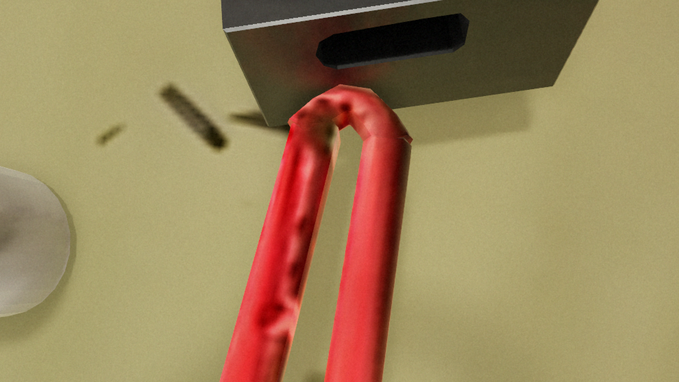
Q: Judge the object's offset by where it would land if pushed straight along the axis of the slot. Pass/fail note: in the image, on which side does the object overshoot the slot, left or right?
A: Left
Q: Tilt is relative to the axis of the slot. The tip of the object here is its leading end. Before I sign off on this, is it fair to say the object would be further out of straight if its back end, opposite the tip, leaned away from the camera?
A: No
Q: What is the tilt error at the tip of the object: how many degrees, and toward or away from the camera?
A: 4.3° away from the camera
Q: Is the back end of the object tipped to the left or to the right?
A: left
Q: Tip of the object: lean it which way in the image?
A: Left
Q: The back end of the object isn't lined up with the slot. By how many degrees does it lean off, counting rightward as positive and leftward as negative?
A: -17.1°
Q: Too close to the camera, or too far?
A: Too far.
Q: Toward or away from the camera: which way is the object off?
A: Away from the camera
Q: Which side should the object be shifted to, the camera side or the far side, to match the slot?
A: The camera side, 10.8 mm.
